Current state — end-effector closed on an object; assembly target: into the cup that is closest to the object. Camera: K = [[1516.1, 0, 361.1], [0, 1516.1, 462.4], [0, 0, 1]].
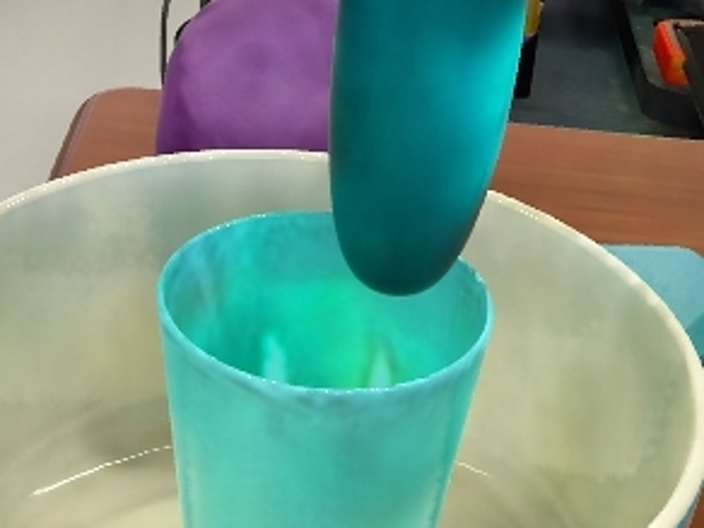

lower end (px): [393, 284]
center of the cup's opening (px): [326, 294]
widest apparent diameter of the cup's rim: 322 px
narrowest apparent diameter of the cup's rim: 173 px
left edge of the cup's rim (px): [165, 277]
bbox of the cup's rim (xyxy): [164, 213, 486, 388]
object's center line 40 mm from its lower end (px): [427, 21]
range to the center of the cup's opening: 22.0 cm
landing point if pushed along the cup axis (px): [392, 291]

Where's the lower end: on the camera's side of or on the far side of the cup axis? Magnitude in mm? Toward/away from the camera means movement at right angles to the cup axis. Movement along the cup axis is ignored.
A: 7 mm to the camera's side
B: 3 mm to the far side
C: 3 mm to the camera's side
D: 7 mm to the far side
B

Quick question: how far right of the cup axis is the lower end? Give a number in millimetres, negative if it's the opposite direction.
9

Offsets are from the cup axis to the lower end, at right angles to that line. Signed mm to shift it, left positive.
9 mm
